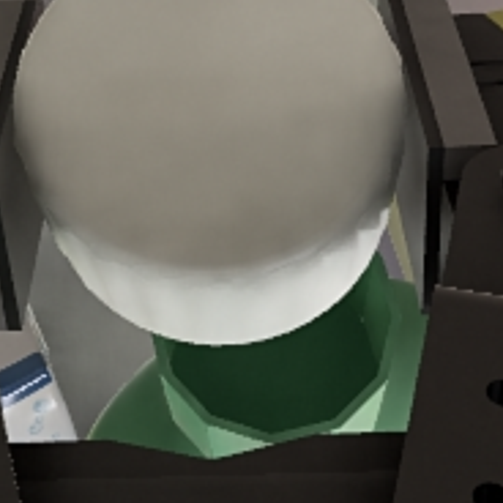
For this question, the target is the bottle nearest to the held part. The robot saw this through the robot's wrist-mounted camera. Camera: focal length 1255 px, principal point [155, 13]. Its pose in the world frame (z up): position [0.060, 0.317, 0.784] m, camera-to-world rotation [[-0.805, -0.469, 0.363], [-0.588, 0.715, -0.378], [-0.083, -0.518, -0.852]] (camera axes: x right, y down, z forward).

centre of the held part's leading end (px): [218, 184]
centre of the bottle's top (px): [273, 315]
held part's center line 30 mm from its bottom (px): [210, 103]
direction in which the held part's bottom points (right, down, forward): [0.08, 0.41, 0.91]
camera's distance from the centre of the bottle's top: 19.3 cm
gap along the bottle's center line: 33.2 mm
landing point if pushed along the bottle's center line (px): [227, 272]
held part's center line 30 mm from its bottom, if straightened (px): [207, 73]
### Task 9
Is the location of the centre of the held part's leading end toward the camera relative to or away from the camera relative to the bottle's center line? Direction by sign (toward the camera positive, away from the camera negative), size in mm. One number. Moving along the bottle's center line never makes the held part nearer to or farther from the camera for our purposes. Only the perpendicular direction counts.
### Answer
-6.9
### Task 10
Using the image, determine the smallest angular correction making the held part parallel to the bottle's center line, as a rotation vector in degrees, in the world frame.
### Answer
[5, 4, 0]
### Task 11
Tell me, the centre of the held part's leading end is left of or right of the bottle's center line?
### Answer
left
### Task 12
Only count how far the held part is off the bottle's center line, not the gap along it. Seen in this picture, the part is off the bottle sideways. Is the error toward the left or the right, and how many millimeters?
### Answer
Toward the left, 6.5 mm
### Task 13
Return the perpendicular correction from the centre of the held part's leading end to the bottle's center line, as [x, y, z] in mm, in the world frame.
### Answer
[-9.4, 1.6, 0.0]
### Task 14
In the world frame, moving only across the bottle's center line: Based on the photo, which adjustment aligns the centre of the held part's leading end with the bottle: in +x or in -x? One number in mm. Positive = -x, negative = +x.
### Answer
9.4
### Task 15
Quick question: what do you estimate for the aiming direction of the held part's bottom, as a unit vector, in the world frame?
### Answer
[0.07, -0.09, -0.99]
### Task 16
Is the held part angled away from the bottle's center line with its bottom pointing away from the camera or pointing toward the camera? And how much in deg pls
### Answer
away, 6.8 degrees
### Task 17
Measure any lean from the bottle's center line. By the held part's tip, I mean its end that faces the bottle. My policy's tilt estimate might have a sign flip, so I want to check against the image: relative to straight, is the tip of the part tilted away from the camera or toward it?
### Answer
The tip is tilted away from the camera.
